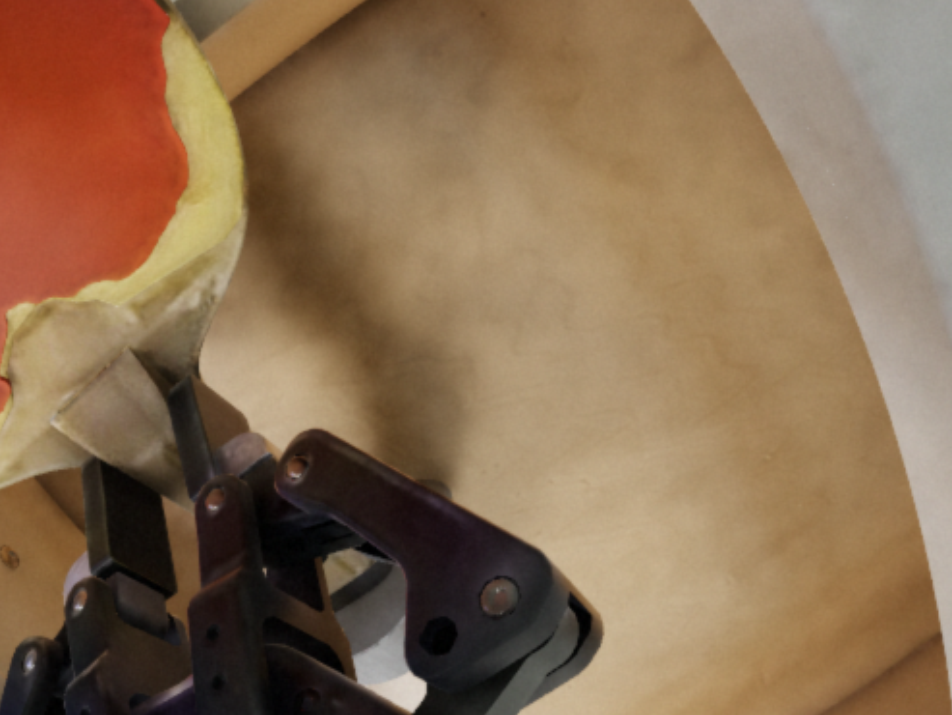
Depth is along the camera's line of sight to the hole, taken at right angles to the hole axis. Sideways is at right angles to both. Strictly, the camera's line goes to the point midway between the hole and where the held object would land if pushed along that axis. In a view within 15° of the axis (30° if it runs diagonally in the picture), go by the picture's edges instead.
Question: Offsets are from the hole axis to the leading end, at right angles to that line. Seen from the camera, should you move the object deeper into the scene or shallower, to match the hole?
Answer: Shallower
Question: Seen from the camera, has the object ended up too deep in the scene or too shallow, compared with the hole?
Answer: Too deep
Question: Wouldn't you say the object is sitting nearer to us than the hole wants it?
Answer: No
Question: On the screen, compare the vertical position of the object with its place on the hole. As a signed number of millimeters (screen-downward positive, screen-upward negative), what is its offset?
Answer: -2 mm
